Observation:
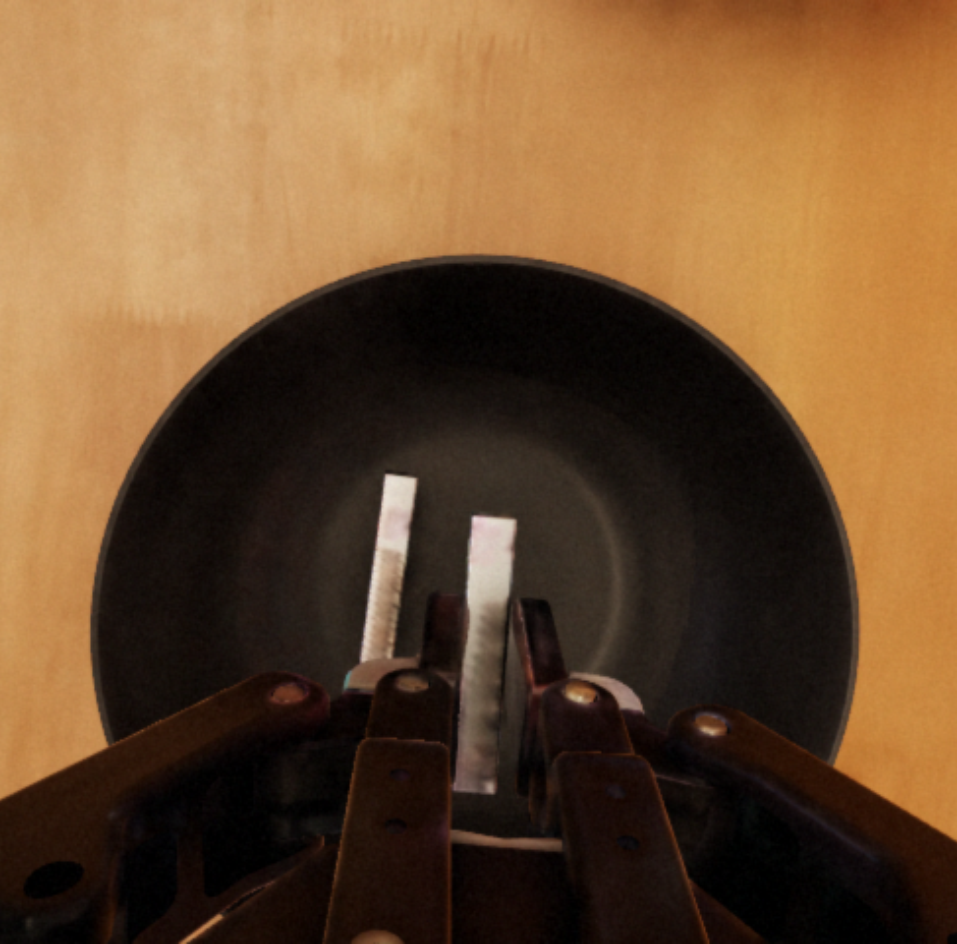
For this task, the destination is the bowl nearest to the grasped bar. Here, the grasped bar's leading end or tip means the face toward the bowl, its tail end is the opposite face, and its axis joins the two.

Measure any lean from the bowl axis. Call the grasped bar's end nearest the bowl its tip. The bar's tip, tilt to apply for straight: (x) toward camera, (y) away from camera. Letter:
x

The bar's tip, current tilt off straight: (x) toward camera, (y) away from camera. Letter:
y

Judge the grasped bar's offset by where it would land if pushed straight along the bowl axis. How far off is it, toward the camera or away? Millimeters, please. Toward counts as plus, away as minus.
+1 mm

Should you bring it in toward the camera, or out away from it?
Out away from it

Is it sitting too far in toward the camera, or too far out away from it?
Too far in toward the camera

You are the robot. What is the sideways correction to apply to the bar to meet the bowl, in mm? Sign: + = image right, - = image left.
-1 mm
